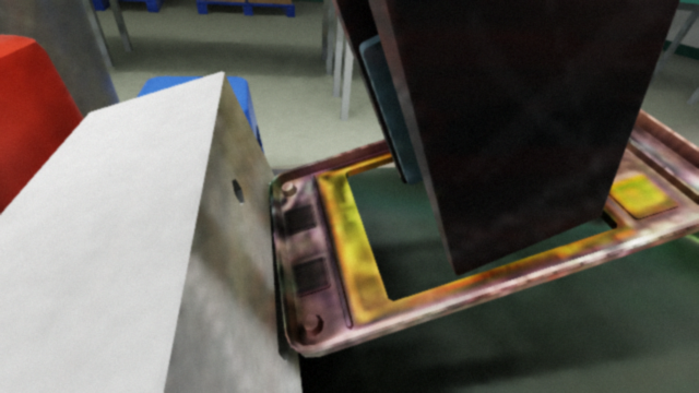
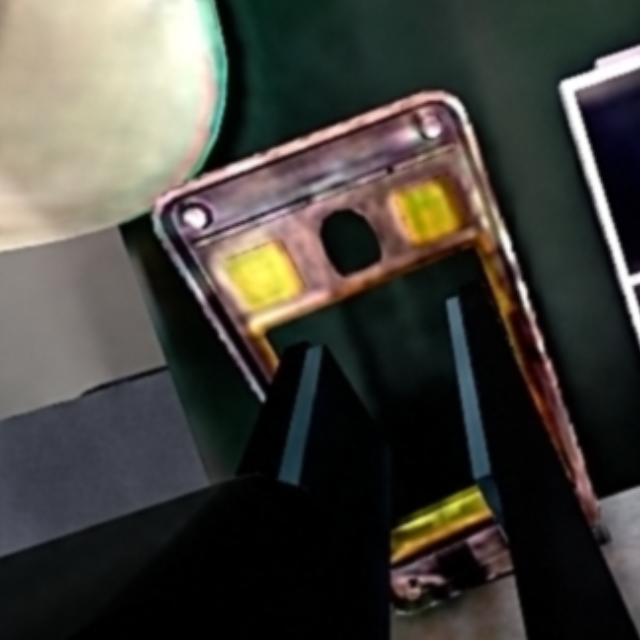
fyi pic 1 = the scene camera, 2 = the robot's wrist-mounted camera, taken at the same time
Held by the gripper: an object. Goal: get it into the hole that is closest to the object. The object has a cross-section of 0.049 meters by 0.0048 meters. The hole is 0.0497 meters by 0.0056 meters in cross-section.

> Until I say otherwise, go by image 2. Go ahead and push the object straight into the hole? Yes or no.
No. Twist the object 8 degrees clockwise, as seen from its back end. Then guide it straight in.

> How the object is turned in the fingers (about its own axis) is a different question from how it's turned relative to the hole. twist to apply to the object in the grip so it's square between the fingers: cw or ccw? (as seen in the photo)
cw

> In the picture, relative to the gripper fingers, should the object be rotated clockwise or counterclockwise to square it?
It should be rotated clockwise.
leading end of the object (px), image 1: (278, 254)
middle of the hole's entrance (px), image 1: (276, 253)
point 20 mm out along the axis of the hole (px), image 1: (356, 227)
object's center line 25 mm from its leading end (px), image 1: (379, 221)
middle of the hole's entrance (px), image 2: (501, 567)
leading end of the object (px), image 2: (500, 565)
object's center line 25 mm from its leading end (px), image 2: (462, 482)
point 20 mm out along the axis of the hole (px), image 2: (469, 502)
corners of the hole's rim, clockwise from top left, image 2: (396, 591), (605, 522), (613, 541), (394, 614)
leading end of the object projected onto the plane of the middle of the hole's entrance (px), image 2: (501, 567)
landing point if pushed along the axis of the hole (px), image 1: (276, 254)
